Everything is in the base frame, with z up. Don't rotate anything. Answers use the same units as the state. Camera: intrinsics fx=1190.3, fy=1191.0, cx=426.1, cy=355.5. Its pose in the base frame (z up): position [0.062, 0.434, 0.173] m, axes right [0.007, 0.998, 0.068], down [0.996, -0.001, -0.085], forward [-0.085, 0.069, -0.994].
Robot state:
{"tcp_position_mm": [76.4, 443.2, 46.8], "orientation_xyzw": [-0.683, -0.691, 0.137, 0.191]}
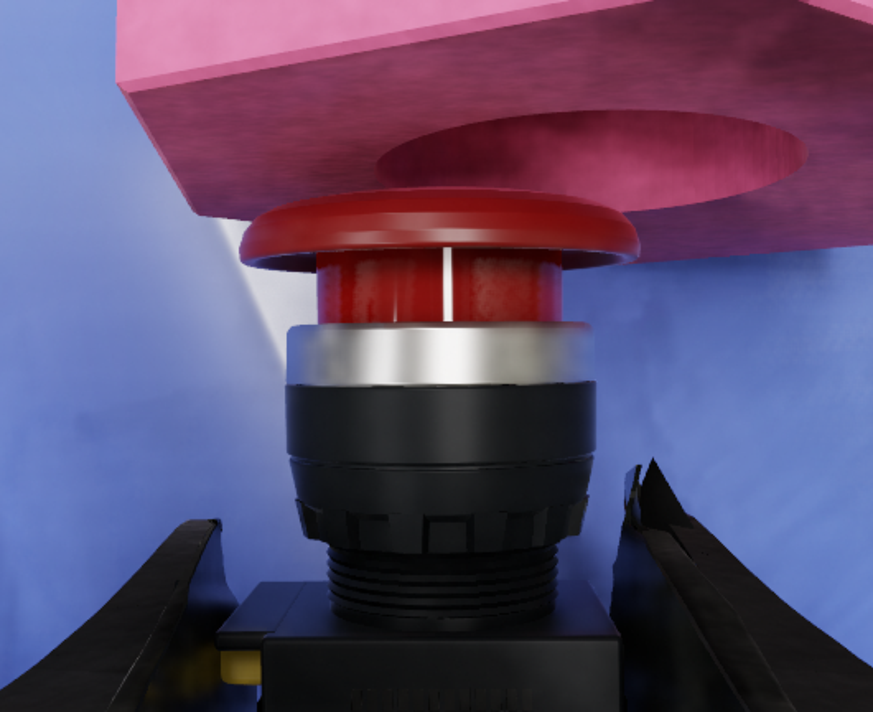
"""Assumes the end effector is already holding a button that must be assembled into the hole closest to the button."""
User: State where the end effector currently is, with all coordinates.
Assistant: [76.4, 443.2, 46.8]
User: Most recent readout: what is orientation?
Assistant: [-0.683, -0.691, 0.137, 0.191]
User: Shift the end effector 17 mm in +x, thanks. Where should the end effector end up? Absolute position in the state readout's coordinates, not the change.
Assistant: [93.4, 443.2, 46.8]
